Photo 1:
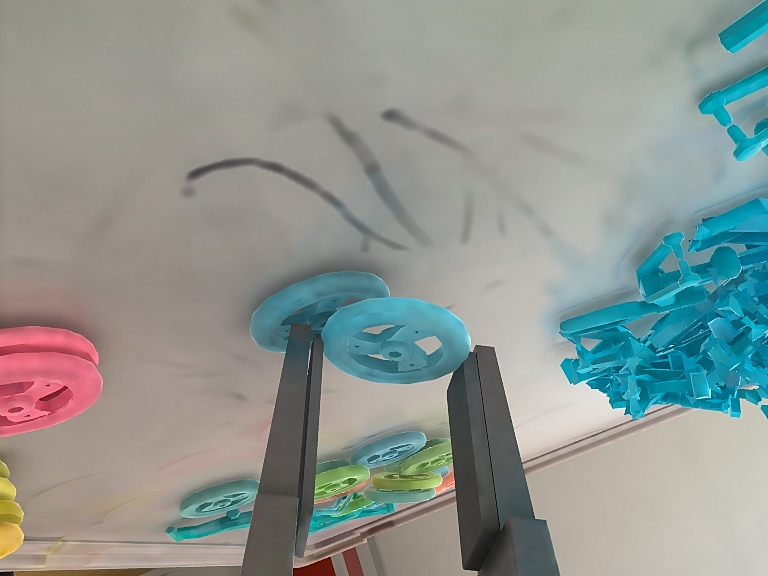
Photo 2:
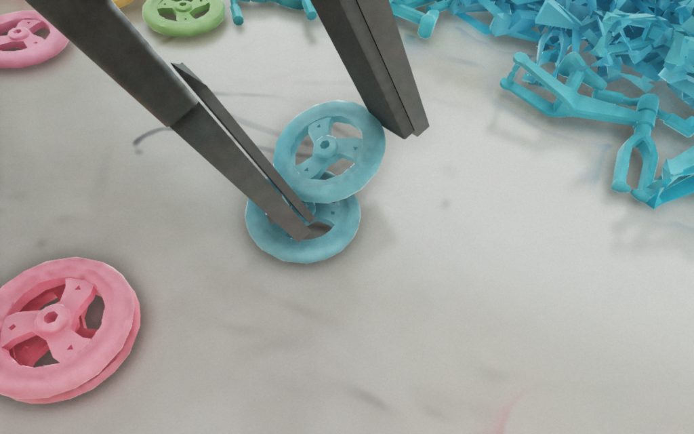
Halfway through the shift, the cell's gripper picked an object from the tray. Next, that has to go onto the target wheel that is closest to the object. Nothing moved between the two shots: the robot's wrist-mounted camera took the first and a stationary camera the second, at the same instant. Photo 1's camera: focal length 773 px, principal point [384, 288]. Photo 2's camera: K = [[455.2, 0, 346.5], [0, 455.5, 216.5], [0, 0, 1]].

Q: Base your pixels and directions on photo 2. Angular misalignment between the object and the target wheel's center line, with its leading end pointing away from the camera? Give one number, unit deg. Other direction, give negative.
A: 9.1
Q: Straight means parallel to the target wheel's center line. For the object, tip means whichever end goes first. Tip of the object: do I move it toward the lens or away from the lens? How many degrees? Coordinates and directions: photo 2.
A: Toward the lens, 9.1°
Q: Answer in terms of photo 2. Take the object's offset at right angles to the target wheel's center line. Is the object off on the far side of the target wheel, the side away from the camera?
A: Yes
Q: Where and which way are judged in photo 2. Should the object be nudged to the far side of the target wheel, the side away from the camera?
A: No
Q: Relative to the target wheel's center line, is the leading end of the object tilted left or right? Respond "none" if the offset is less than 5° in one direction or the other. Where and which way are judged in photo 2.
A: Right
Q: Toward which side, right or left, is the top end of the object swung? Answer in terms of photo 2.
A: left
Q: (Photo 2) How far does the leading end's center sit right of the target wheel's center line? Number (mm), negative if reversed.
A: 7.3
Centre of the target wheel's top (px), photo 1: [324, 324]
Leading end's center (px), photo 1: [395, 333]
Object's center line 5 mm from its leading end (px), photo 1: [395, 354]
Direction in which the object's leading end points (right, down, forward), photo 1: [0.04, -0.83, 0.56]
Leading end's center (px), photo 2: [331, 155]
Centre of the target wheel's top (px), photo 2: [302, 206]
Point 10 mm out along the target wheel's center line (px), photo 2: [302, 181]
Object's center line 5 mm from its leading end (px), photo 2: [324, 144]
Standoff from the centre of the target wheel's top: 7.5 mm
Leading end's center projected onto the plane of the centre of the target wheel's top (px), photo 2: [330, 173]
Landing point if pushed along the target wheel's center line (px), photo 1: [384, 301]
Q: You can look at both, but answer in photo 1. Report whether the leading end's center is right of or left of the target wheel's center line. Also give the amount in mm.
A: Right, 13.6 mm
